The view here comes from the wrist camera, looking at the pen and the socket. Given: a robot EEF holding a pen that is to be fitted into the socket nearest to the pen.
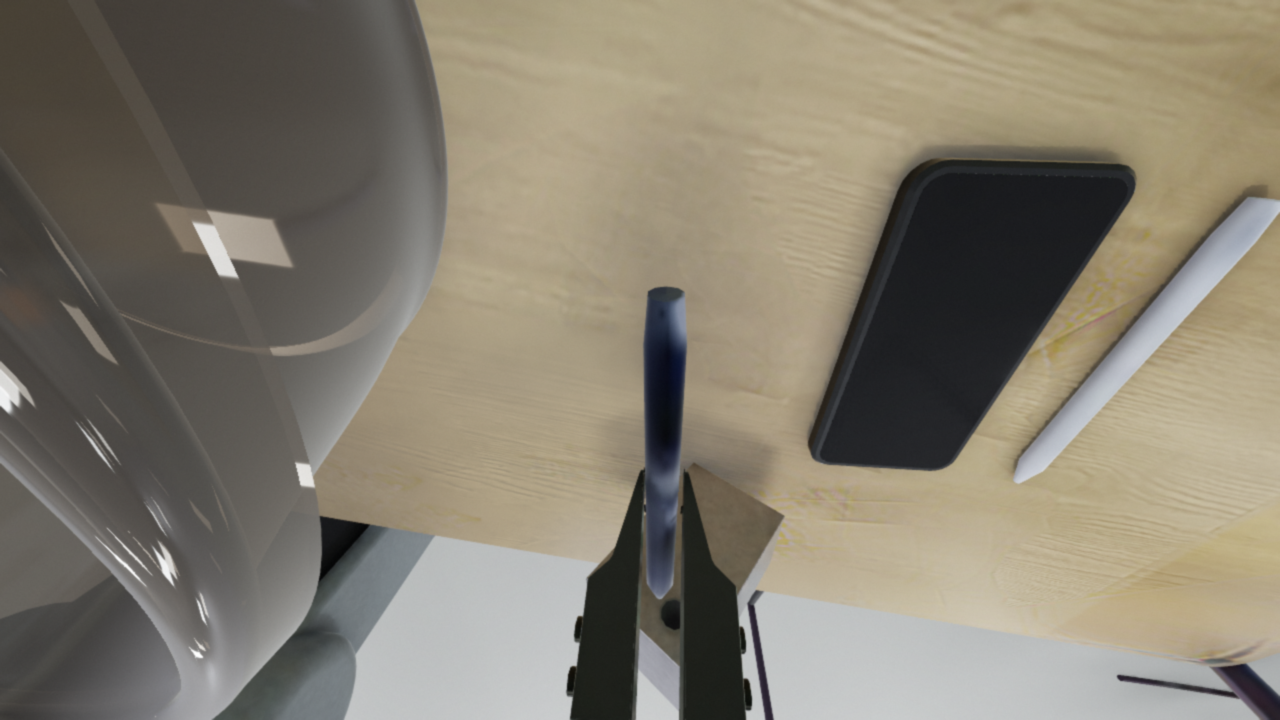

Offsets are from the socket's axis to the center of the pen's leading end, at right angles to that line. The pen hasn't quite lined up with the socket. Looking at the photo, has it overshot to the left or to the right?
It has overshot to the left.

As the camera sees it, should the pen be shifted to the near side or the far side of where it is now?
the far side

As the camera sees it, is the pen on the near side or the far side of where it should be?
the near side
